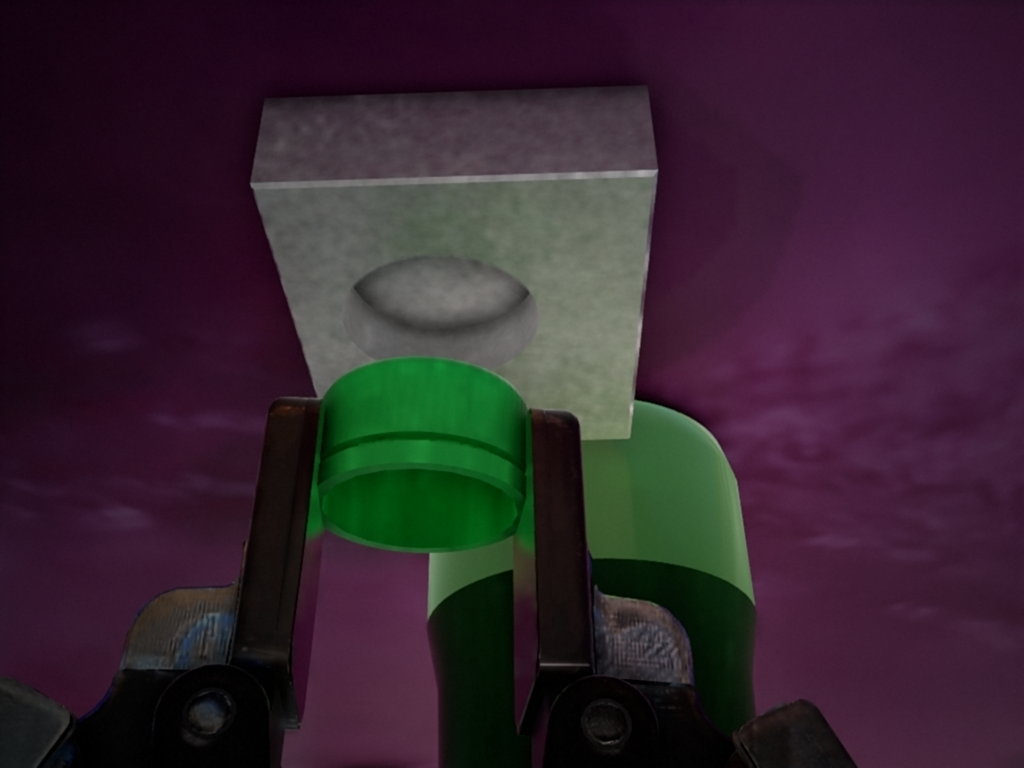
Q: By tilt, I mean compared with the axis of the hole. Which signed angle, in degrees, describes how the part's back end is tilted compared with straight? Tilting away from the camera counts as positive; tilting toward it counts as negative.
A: +5°
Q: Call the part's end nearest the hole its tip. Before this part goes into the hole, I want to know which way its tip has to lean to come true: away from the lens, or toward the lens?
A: Away from the lens
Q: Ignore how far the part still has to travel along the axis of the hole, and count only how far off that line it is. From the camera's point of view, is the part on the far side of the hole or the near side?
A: The near side
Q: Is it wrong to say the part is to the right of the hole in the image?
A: Yes
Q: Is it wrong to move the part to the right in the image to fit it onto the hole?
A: No
